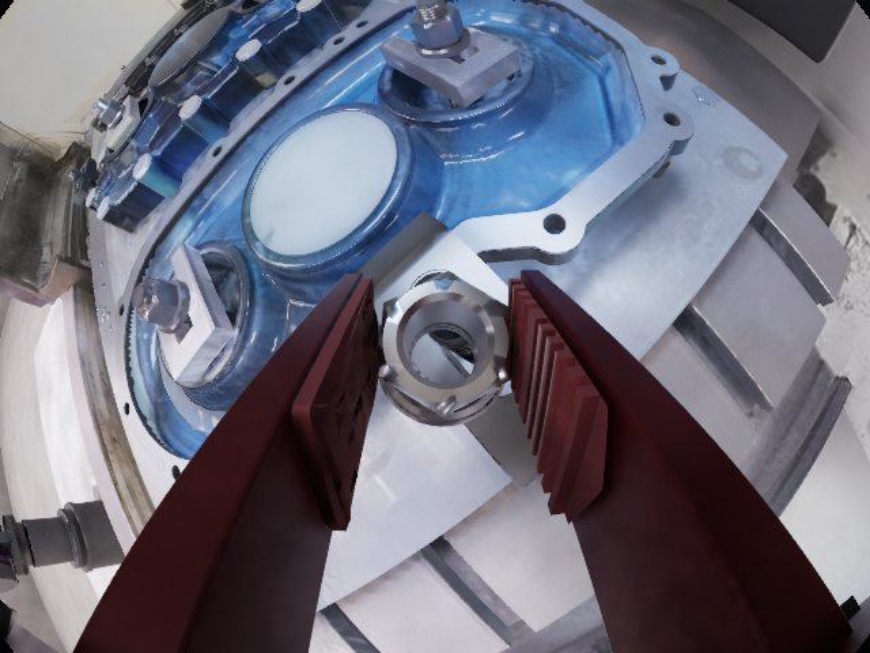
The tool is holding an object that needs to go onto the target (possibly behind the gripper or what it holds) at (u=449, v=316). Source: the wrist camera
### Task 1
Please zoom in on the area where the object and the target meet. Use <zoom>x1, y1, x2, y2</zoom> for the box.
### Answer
<zoom>300, 290, 540, 530</zoom>
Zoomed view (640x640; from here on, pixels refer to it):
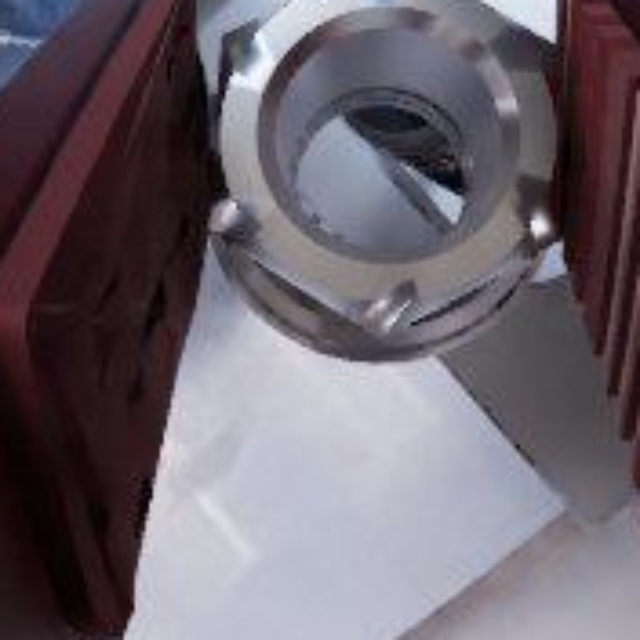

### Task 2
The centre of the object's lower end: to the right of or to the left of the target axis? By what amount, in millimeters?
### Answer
0 mm

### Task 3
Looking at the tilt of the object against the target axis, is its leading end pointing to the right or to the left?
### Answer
Left

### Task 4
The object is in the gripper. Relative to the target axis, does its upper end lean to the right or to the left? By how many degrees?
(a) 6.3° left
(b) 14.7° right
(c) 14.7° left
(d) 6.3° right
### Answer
b

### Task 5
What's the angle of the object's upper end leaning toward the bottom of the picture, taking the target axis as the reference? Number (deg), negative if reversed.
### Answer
-2.1

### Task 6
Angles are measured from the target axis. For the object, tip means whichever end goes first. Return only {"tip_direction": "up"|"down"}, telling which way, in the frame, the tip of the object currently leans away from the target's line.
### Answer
{"tip_direction": "down"}

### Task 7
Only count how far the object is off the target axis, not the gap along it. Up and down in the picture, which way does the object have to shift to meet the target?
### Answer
Up

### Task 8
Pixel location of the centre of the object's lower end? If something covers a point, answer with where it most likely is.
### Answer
(380, 186)

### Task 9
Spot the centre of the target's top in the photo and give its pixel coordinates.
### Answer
(397, 71)

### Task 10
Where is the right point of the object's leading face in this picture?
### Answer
(554, 187)

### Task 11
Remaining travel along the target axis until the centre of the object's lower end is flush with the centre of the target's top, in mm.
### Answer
6 mm

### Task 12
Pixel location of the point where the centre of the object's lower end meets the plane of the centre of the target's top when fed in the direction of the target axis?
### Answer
(394, 193)
